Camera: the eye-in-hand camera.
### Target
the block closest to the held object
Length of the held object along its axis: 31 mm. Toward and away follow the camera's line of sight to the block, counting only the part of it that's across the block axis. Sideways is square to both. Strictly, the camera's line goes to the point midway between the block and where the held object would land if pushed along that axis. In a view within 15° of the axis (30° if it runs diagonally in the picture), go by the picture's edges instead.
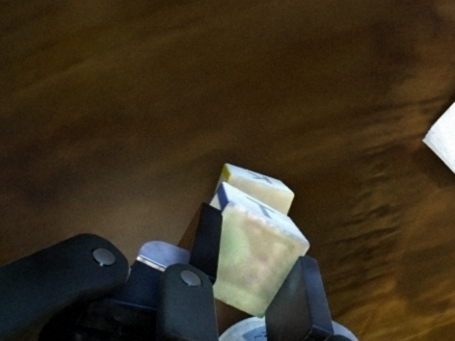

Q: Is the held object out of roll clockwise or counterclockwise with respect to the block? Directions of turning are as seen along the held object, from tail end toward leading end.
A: clockwise
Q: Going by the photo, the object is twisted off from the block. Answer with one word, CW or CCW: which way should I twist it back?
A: CCW
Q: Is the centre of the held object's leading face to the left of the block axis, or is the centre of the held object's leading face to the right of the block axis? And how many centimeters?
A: 0.84 cm left
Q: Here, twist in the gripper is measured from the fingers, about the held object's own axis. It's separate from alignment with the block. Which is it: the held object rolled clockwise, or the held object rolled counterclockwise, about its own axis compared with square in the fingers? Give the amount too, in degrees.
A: 1° clockwise
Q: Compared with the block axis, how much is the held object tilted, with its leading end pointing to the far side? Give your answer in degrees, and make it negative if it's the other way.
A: 0
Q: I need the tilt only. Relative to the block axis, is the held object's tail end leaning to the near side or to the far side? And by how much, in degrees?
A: 0°
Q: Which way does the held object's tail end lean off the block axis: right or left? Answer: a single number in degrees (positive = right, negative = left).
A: 0
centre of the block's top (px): (252, 215)
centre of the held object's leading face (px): (236, 233)
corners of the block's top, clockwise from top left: (230, 172), (295, 193), (272, 256), (207, 238)
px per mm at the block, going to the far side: 2.3
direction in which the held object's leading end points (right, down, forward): [-0.13, -0.27, 0.95]
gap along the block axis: 2.19 cm
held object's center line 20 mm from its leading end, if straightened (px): (243, 251)
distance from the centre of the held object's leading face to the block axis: 0.91 cm
